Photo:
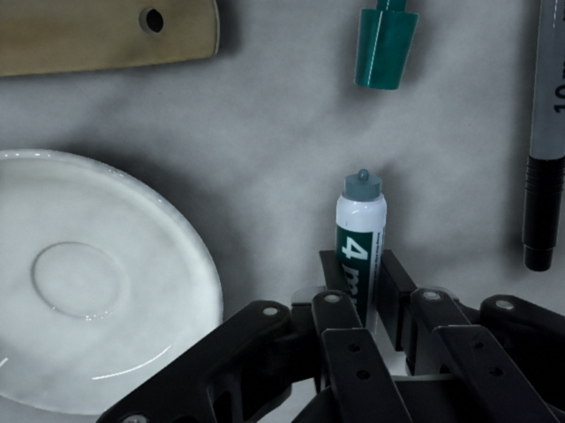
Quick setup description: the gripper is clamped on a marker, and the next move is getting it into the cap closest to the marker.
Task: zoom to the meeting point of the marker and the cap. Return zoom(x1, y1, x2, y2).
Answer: zoom(210, 20, 470, 280)
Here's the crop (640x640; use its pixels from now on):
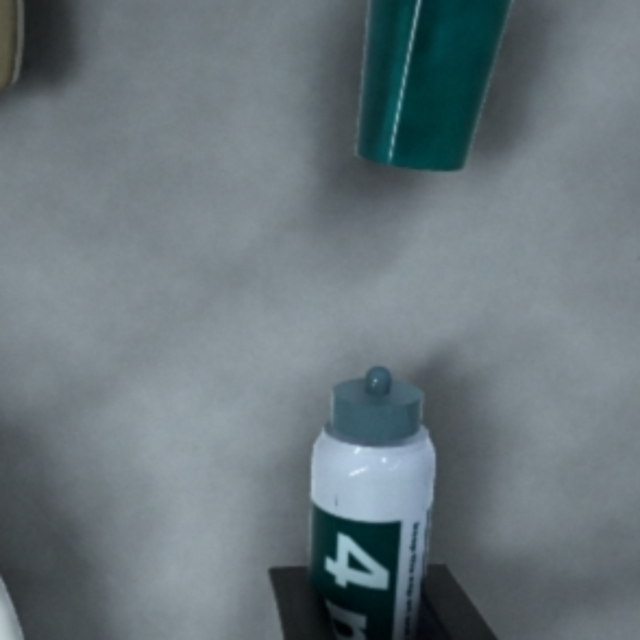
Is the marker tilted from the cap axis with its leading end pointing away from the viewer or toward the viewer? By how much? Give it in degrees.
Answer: 0.8 degrees away
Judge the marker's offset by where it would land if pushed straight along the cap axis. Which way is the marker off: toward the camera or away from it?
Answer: Toward the camera, 7 mm.
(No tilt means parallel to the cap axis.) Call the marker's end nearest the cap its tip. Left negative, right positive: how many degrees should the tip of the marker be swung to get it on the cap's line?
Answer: 6.5°
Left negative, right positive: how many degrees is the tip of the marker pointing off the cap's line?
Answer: -6.5°
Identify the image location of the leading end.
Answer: [379, 366]
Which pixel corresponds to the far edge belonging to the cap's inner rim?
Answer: [411, 154]
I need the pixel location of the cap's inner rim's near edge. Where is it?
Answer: [408, 167]
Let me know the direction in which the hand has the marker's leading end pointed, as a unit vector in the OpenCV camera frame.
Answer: [-0.01, -0.92, -0.39]
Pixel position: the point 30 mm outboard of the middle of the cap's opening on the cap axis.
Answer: [371, 370]
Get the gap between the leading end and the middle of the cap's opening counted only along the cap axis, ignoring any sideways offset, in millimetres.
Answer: 27
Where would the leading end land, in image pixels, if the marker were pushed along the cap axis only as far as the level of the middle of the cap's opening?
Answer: [415, 169]
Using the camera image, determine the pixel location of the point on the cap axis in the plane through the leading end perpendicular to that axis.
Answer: [375, 350]
